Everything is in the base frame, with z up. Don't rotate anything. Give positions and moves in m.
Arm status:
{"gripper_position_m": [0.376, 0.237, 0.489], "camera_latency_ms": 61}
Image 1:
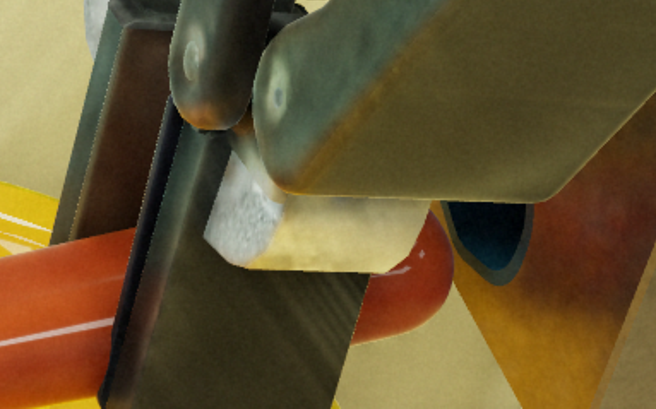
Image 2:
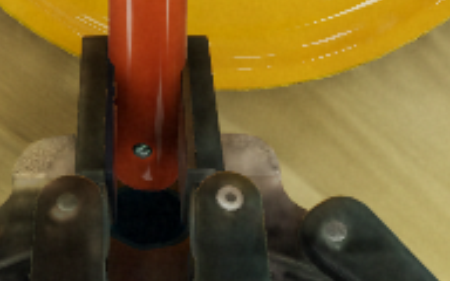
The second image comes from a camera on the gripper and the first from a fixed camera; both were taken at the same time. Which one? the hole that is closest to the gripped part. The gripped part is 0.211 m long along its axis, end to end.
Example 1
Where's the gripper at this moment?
[0.376, 0.237, 0.489]
